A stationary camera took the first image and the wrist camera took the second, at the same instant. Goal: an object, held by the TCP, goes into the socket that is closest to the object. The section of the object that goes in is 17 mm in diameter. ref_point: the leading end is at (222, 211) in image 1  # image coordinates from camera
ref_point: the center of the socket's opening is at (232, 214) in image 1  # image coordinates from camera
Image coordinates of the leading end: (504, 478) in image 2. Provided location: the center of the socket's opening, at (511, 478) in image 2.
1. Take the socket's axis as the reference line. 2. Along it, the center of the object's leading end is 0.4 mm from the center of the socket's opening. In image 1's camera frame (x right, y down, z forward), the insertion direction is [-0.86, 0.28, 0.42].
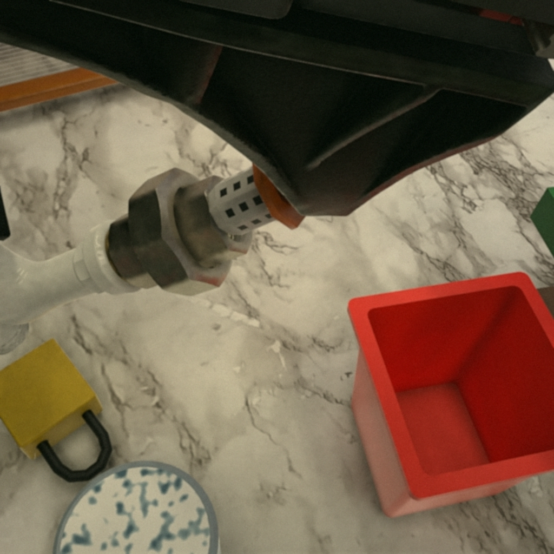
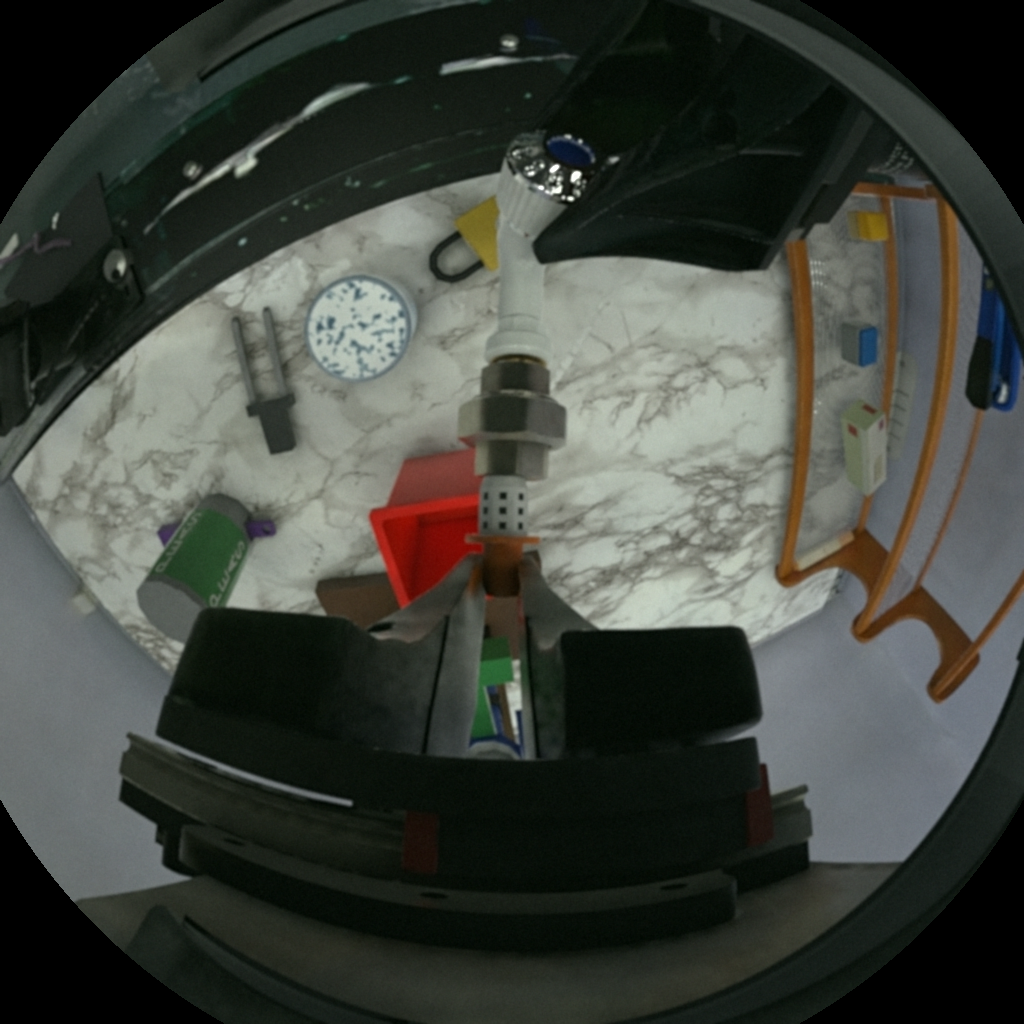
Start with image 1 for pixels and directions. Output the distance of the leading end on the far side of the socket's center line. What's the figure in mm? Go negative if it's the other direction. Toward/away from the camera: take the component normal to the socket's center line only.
-6.9

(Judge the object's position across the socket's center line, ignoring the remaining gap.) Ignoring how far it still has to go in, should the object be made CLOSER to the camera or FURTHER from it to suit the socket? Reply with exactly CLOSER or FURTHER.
FURTHER

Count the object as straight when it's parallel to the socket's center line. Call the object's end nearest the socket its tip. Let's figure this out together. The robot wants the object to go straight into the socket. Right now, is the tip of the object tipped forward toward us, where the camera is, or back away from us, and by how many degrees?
Back away from us, 2 degrees.

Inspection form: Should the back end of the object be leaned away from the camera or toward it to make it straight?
The back end should be leaned 2° away from the camera.
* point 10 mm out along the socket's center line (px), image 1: (258, 204)
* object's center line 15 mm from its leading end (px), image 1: (261, 193)
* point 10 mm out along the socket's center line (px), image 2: (510, 505)
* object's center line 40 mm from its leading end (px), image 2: (502, 590)
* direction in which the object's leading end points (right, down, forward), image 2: [0.02, -1.00, 0.05]
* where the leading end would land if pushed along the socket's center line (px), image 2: (504, 477)
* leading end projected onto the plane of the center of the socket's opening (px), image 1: (221, 212)

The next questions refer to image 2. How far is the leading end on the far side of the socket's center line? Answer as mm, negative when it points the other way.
-6.7

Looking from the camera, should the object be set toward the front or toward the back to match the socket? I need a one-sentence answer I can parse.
It should be set toward the back.
